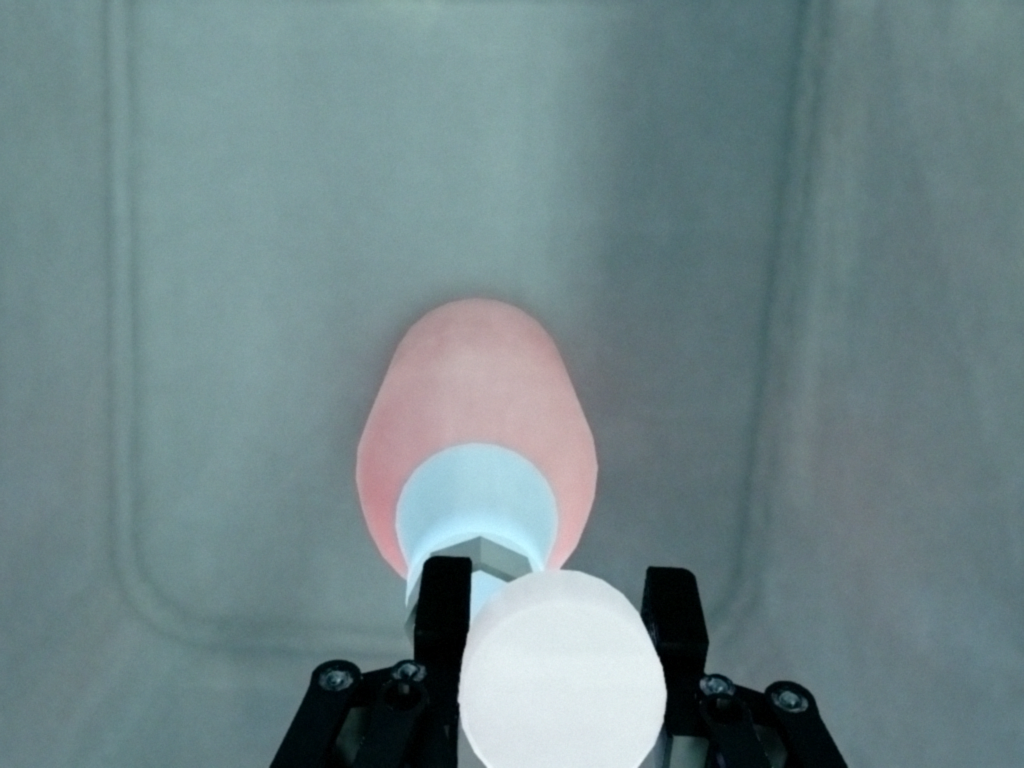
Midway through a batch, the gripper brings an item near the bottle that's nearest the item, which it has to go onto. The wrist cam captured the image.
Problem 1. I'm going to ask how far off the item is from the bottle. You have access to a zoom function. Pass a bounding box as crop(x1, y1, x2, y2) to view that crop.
crop(300, 248, 820, 768)
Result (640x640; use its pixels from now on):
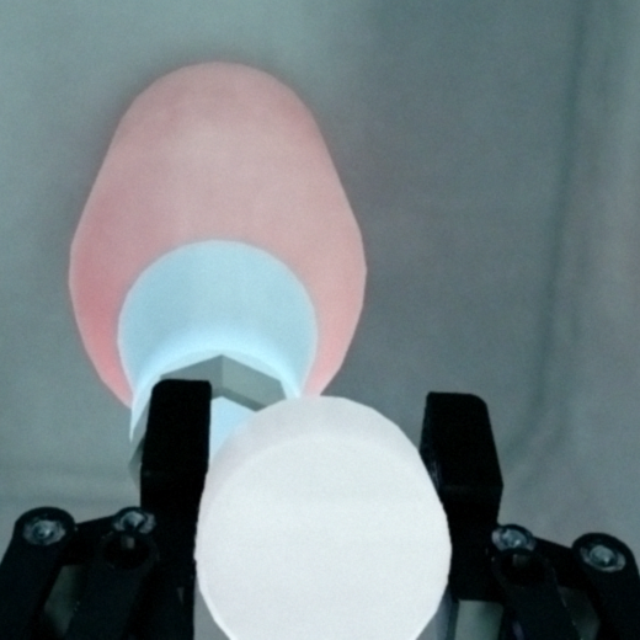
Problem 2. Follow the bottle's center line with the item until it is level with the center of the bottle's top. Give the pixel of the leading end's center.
(309, 460)
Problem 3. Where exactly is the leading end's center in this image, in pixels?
(317, 510)
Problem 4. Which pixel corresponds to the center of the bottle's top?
(216, 470)
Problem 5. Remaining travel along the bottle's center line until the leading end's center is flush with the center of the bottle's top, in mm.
15.0 mm
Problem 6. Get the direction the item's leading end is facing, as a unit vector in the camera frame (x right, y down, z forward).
[-0.01, -0.07, 1.00]
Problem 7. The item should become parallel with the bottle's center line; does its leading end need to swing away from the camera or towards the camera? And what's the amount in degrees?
towards, 8°
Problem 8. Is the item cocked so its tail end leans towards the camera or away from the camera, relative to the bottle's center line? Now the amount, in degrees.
towards, 8°
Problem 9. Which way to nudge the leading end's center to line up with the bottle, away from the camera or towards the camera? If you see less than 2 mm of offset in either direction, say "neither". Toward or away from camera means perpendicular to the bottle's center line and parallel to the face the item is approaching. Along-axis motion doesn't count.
neither
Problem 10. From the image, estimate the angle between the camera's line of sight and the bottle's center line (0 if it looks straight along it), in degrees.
25°
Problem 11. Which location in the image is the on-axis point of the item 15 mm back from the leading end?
(323, 552)
